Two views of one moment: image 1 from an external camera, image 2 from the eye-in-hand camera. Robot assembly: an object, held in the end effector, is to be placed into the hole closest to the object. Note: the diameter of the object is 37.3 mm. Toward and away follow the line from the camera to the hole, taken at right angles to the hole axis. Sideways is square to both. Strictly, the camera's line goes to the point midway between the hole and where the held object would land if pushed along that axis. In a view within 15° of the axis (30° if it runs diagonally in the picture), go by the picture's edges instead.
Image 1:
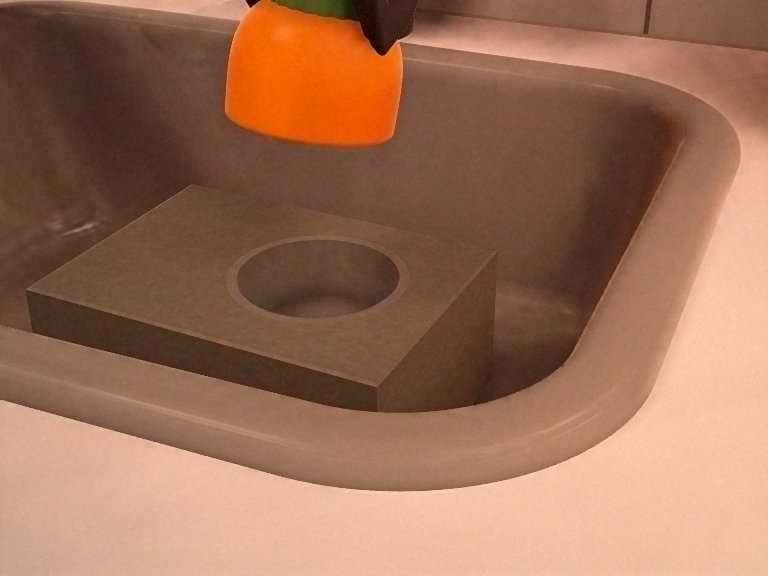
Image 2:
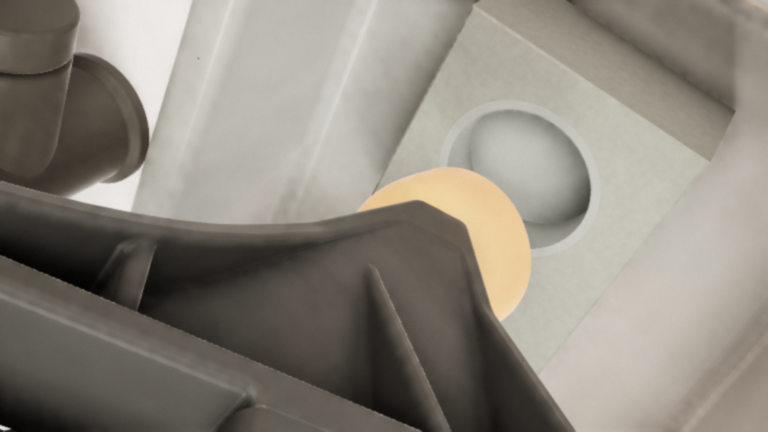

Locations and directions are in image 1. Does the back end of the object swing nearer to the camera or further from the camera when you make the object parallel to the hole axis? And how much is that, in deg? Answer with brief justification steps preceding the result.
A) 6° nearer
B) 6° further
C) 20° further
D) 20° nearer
Leading end at x=308, y=122
20 mm back along its center line: x=321, y=30
If it were straight, that would be at x=305, y=31
The difference has a component of 3.0 px further from the camera
At about 1.37 px/mm, that's 3.0 / 1.37 = 2.2 mm
Its back end leans asin(2.2 / 20) = 6° that way, so its leading end points nearer to the camera
Answer: A
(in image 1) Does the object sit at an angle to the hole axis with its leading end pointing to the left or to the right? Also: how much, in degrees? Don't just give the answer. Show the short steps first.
Leading end at x=308, y=122
20 mm back along its center line: x=321, y=30
If it were straight, that would be at x=305, y=31
The difference has a component of 15.2 px to the right
At about 4.79 px/mm, that's 15.2 / 4.79 = 3.2 mm
Its back end leans asin(3.2 / 20) = 9° that way, so its leading end points to the left
Answer: 9° left
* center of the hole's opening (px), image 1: x=317, y=276
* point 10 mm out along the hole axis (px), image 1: x=316, y=237
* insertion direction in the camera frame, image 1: [0.00, 0.87, 0.48]
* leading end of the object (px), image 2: x=456, y=248
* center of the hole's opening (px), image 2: x=516, y=181
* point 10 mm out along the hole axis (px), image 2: x=502, y=196
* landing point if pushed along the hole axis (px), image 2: x=514, y=184
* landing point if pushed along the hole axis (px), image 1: x=313, y=275
